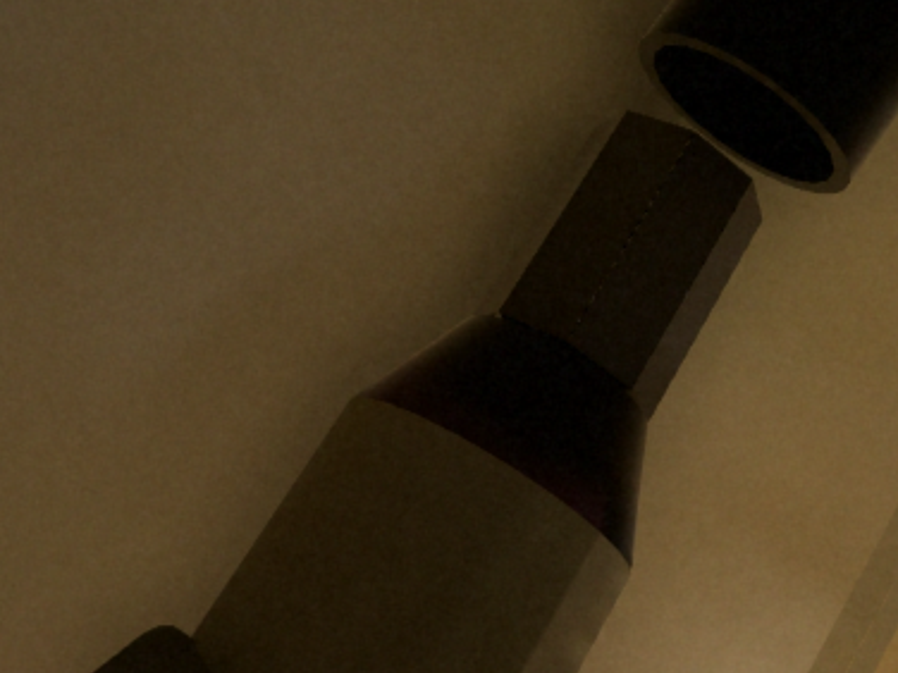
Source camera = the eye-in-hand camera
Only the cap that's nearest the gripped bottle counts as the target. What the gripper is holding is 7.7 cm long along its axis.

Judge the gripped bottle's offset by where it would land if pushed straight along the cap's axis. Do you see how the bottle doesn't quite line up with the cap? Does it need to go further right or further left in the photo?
It needs to go further right.

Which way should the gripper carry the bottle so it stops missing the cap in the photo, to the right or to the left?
It should carry it to the right.

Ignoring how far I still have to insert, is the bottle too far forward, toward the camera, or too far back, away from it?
It's too far back.

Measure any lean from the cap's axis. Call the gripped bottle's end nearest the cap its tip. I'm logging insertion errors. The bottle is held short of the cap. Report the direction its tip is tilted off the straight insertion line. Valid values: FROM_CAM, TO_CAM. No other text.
FROM_CAM

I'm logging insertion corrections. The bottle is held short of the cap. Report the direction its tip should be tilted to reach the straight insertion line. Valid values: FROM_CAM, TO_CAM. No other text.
TO_CAM

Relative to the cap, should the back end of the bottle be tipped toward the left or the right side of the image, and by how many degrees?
Toward the left side, 4.7 degrees
